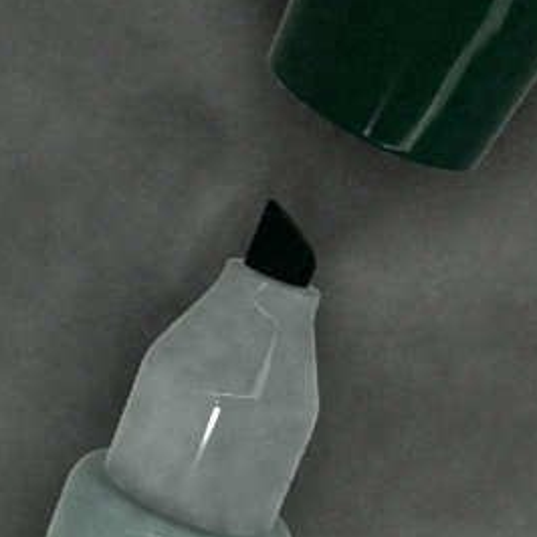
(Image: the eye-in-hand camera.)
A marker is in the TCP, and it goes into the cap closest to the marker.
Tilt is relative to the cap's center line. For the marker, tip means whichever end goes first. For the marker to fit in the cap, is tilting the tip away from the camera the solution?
No
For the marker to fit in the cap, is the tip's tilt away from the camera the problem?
Yes
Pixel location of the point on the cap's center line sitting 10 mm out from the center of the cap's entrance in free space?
[303, 242]
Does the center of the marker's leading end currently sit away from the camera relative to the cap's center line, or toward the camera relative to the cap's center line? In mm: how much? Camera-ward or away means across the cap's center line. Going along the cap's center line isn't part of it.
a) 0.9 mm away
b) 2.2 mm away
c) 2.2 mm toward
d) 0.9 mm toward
d
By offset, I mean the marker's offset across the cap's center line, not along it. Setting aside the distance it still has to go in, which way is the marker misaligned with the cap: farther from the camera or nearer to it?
Nearer
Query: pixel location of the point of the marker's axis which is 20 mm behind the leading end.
[184, 468]
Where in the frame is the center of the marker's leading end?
[287, 205]
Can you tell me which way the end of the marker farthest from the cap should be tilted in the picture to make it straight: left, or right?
Left
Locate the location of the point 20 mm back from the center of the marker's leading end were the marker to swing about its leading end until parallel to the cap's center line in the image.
[169, 435]
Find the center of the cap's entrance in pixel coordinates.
[372, 111]
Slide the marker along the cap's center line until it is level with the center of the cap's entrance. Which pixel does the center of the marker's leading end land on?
[341, 99]
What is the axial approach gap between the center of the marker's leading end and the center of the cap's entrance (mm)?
7.9 mm
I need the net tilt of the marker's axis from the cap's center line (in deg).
14°
